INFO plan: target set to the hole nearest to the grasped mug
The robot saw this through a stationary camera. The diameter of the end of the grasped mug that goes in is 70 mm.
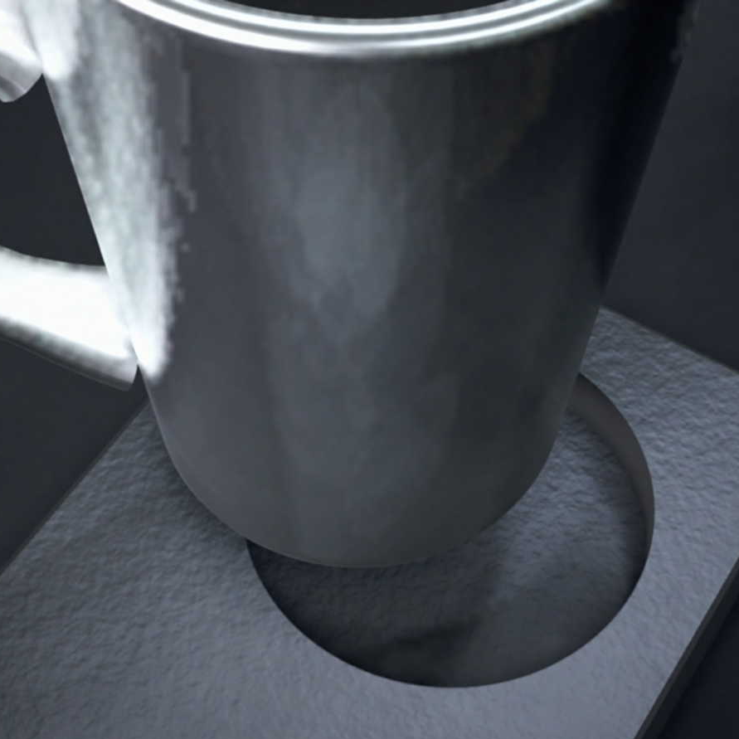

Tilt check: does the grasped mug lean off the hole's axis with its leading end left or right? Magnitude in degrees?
left, 1°
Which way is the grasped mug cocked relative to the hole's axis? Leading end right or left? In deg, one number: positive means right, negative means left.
-1
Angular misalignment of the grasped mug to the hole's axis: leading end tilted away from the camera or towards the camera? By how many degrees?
away, 1°
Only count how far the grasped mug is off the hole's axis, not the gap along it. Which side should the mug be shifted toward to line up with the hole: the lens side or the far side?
the lens side
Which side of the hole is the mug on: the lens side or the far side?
the far side
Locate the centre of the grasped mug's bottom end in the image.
(360, 394)
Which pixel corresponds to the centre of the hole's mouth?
(448, 496)
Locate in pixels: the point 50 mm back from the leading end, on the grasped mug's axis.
(360, 207)
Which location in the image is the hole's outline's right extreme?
(654, 498)
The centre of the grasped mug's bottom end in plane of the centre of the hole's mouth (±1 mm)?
no
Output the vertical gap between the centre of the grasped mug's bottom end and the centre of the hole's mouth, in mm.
10.6 mm
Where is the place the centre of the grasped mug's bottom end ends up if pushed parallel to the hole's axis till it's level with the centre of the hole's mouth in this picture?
(361, 427)
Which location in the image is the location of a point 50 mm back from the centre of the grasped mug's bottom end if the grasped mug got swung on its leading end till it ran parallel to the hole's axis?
(354, 203)
